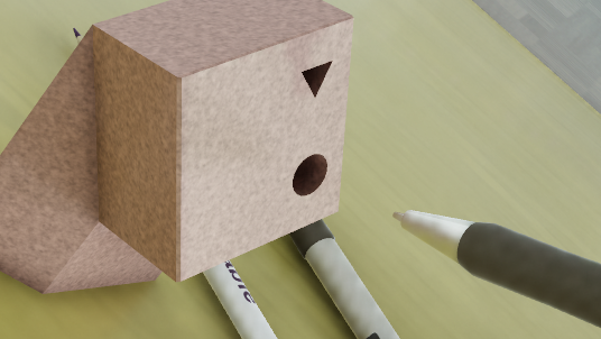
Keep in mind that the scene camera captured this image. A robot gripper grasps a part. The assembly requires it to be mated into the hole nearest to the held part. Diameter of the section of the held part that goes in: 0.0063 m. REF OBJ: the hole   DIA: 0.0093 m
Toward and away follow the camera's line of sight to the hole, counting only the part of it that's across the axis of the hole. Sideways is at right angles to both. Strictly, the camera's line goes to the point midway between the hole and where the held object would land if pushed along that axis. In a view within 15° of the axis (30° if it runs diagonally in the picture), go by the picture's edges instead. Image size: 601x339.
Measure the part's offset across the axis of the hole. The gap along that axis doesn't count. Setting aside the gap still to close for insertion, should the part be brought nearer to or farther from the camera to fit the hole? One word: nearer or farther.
farther
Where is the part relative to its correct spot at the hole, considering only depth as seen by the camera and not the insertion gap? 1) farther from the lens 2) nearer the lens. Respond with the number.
2
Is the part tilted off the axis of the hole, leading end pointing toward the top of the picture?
No
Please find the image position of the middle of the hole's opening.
[310, 175]
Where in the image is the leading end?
[394, 214]
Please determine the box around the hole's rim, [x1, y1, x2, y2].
[292, 153, 327, 196]
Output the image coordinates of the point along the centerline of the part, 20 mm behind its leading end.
[479, 247]
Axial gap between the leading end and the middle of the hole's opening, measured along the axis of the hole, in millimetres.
23.4 mm
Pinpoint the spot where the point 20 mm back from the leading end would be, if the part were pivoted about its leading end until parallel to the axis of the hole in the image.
[473, 263]
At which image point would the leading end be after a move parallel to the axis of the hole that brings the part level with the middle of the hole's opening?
[312, 163]
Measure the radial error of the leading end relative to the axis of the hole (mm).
2.7 mm
